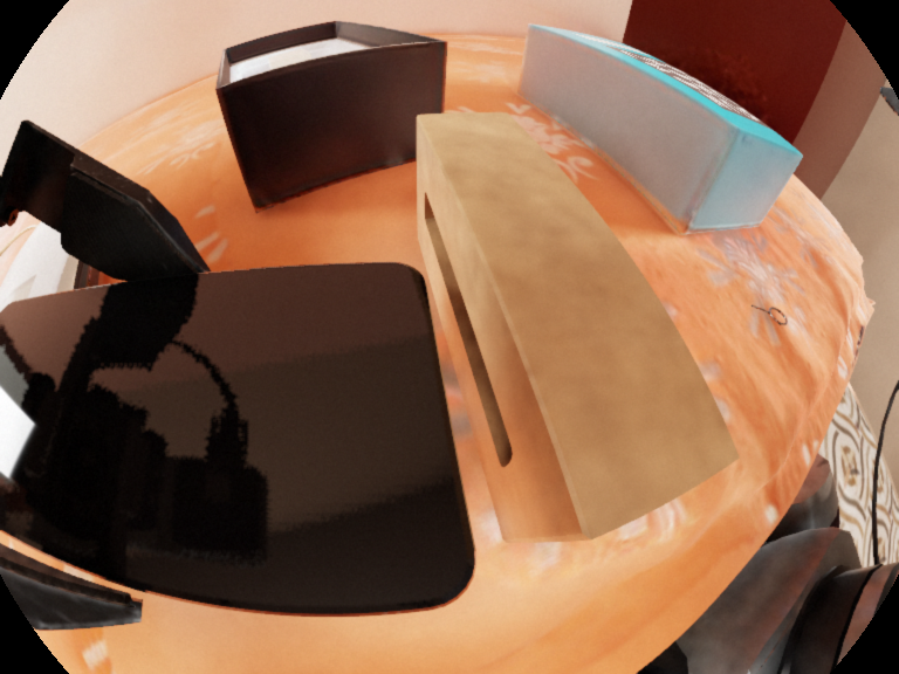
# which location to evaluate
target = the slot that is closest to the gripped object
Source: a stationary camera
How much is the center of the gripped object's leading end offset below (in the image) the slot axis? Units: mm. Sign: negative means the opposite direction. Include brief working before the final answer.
Leading end at [445, 398], slot at [456, 300]
Gap along the axis ≈ 8.1 mm
Pushed straight in, it lands at [486, 389]
Its miss has a component of 93.1 px toward the bottom of the picture
Scale that way ≈ 4.82 px/mm
Offset = 93.1 / 4.82 = 19.3 mm
So: 19.3

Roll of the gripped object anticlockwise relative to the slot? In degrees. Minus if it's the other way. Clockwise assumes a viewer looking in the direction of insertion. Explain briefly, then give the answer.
Across its leading end, its midline runs from [424, 280] to [479, 580]
Matched to the slot, that would run from [425, 269] to [474, 579]
So it's rolled about 6° anticlockwise
So: 6

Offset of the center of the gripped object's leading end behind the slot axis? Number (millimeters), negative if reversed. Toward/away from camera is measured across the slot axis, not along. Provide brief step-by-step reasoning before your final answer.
Leading end at [445, 398], slot at [456, 300]
Gap along the axis ≈ 8.1 mm
Pushed straight in, it lands at [486, 389]
Its miss has a component of 14.0 px toward the viewer
Scale that way ≈ 1.08 px/mm
Offset = 14.0 / 1.08 = 13.0 mm
So: -13.0
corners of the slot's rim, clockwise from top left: [424, 188], [514, 457], [501, 470], [424, 219]
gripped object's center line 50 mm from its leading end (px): [193, 406]
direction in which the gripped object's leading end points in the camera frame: [0.98, -0.04, 0.20]
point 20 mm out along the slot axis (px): [368, 315]
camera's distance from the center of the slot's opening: 8.0 cm
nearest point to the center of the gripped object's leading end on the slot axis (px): [421, 306]
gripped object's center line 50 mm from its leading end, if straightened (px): [203, 436]
